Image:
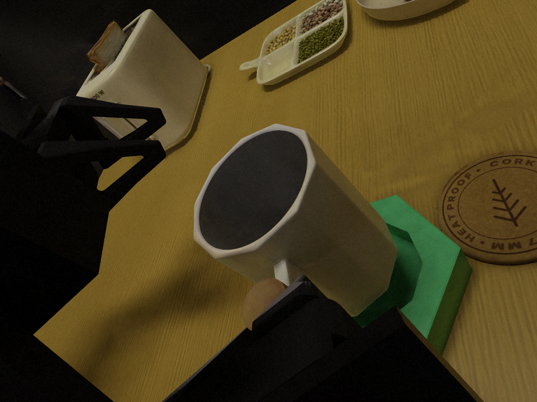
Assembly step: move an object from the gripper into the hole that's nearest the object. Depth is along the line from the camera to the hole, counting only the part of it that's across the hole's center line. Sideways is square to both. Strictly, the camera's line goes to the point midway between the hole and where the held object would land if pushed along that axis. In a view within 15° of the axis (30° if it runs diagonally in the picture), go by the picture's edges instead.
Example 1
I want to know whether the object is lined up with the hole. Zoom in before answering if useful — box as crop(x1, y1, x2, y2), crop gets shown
crop(180, 80, 470, 370)
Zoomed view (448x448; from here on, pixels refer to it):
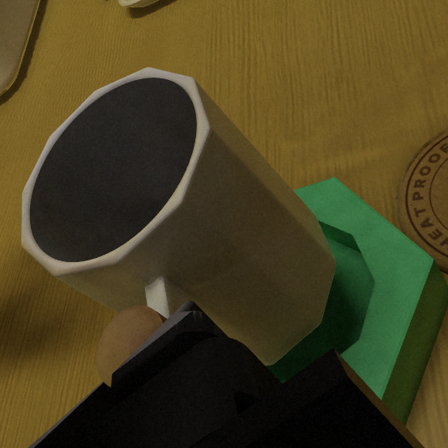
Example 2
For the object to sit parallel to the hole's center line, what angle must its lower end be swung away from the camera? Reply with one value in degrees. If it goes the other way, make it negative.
-2
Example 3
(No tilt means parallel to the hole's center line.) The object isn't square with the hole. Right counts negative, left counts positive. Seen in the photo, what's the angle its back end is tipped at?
4°
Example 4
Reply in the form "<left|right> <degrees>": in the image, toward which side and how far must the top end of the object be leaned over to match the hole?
right 4
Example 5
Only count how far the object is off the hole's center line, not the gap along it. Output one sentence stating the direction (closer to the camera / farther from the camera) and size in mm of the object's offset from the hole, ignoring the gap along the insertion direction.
The object is 1 mm closer to the camera.
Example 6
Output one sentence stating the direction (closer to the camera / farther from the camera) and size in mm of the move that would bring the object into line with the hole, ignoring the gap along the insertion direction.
Move it 1 mm farther from the camera.
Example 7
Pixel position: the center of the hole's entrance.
(280, 293)
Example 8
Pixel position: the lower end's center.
(248, 281)
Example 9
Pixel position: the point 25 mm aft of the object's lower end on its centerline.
(221, 258)
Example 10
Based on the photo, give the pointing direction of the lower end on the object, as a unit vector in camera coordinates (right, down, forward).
[0.60, 0.49, 0.64]
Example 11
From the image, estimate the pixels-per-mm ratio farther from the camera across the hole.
1.8
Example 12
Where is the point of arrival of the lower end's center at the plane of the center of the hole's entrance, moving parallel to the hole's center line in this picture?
(272, 304)
